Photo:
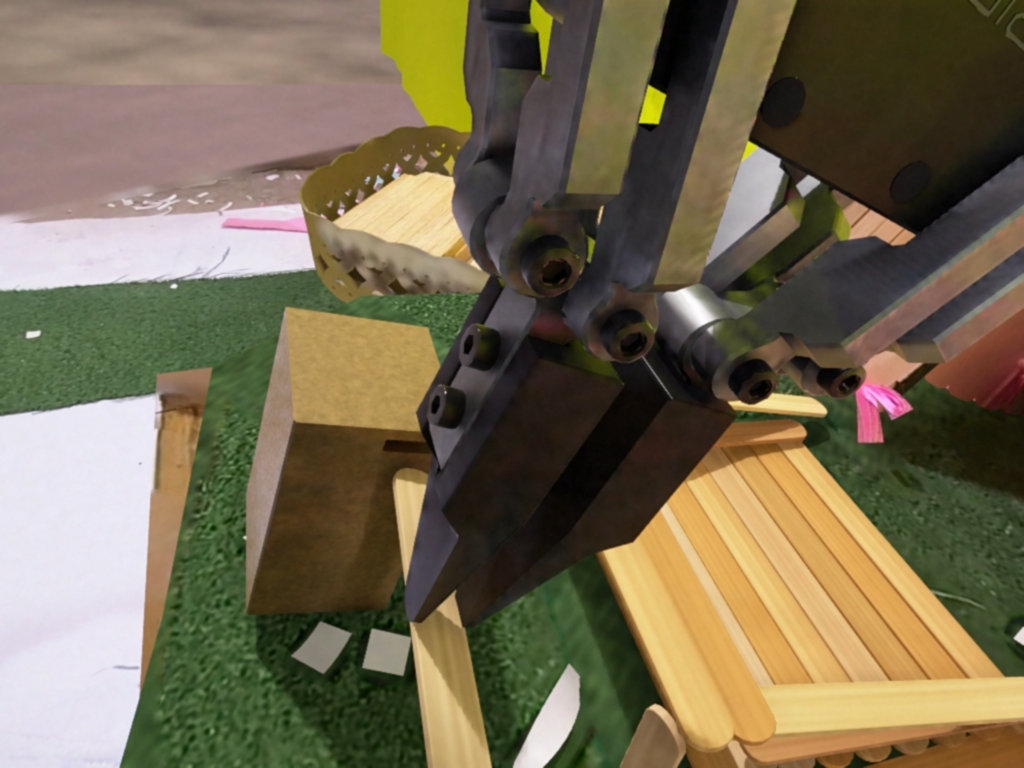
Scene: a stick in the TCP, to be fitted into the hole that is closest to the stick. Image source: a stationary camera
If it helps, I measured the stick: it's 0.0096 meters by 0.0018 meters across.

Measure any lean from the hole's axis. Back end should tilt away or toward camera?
away
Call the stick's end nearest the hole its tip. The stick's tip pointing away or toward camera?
away
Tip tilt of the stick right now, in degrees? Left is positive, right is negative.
-3°
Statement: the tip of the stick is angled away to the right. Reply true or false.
true
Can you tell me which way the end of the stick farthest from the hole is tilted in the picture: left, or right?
Left
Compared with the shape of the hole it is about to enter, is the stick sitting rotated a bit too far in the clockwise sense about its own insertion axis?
Yes
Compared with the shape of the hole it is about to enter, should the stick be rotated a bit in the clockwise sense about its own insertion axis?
No
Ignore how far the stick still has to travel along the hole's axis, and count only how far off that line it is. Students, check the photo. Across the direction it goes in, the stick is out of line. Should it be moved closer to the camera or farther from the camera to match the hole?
Closer
